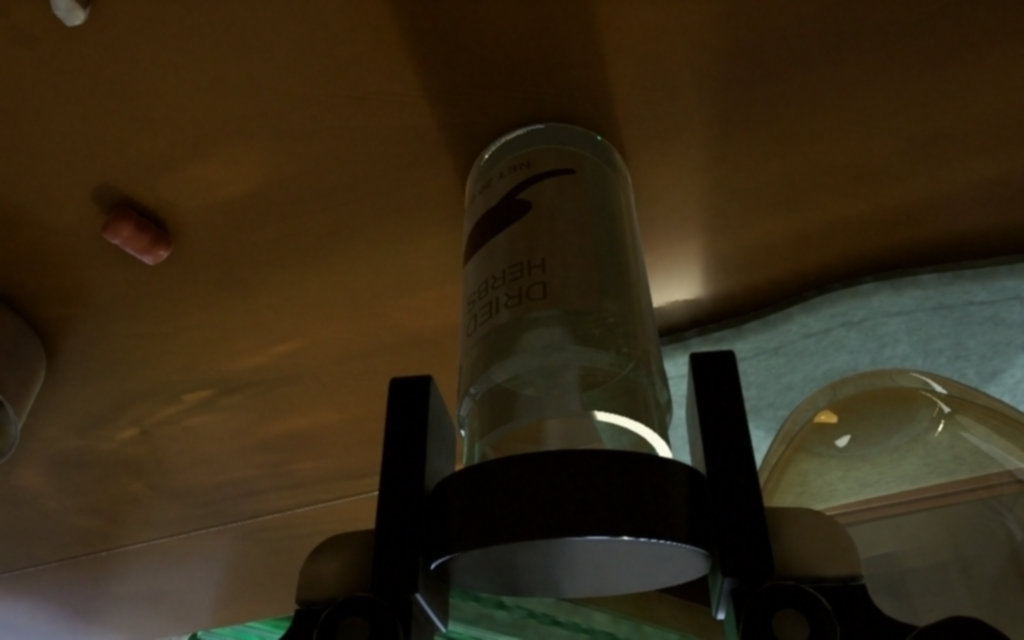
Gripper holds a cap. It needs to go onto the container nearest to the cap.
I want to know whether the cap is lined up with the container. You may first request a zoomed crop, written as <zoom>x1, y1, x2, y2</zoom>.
<zoom>380, 180, 820, 620</zoom>
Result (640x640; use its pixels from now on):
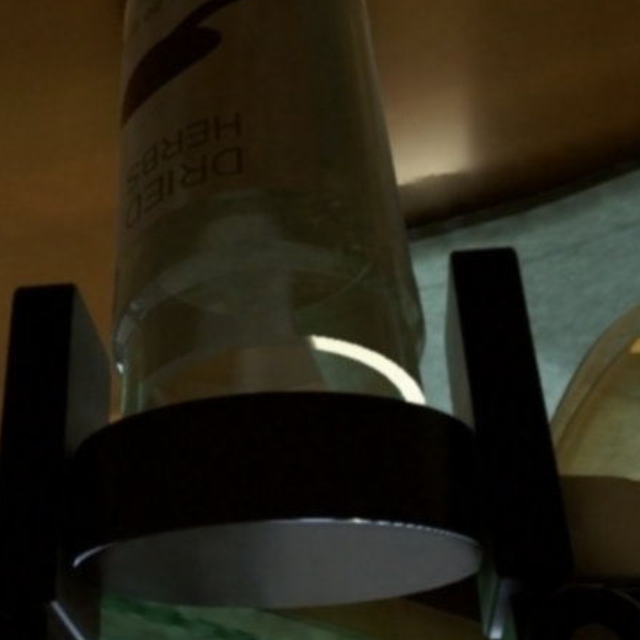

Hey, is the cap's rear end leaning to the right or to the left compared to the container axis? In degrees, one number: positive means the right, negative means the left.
-1

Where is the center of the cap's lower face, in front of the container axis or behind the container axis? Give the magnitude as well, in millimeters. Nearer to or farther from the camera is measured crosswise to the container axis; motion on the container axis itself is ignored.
in front, 14.1 mm

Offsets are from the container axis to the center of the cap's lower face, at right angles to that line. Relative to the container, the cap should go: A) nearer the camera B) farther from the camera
B

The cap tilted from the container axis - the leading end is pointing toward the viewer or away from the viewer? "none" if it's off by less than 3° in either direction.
toward

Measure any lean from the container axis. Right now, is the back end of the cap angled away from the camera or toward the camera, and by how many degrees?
Away from the camera, 16 degrees
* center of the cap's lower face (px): [274, 458]
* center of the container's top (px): [273, 429]
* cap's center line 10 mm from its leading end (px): [279, 550]
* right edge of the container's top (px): [428, 420]
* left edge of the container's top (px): [120, 438]
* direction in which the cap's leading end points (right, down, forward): [-0.02, -0.88, 0.48]
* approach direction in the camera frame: [-0.01, -0.72, 0.70]
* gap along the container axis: 13.1 mm
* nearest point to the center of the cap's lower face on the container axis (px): [279, 523]
